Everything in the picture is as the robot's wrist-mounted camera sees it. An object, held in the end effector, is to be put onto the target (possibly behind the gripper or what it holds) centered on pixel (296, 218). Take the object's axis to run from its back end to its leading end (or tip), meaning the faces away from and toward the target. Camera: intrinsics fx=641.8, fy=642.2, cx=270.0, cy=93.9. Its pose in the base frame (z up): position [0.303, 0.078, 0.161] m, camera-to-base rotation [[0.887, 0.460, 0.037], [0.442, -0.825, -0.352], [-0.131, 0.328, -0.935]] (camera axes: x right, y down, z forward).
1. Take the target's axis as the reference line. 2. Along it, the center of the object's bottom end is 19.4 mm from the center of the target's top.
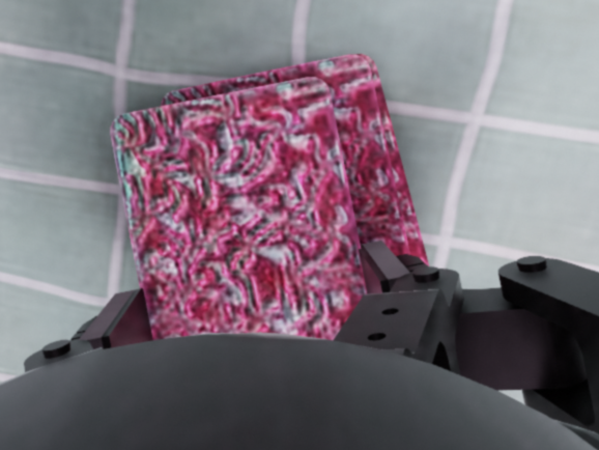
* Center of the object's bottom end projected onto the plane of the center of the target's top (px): x=296, y=217
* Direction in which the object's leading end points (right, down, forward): [0.13, -0.01, 0.99]
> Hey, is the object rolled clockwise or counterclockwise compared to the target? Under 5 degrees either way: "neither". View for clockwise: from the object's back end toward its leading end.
neither
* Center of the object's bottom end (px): x=289, y=257
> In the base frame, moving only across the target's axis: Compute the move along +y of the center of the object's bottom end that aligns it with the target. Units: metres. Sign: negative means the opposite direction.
-0.0003
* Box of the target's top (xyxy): [155, 50, 427, 355]
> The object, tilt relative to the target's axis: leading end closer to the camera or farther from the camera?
Farther
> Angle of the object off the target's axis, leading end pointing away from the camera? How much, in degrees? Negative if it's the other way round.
18
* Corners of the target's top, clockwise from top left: x=155, y=93, x=368, y=50, x=427, y=334, x=238, y=355
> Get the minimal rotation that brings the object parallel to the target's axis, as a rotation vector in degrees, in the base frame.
[16, 8, 0]
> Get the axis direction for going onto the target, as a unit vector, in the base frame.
[0.00, 0.00, -1.00]
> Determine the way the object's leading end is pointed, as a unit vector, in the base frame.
[0.14, -0.28, -0.95]
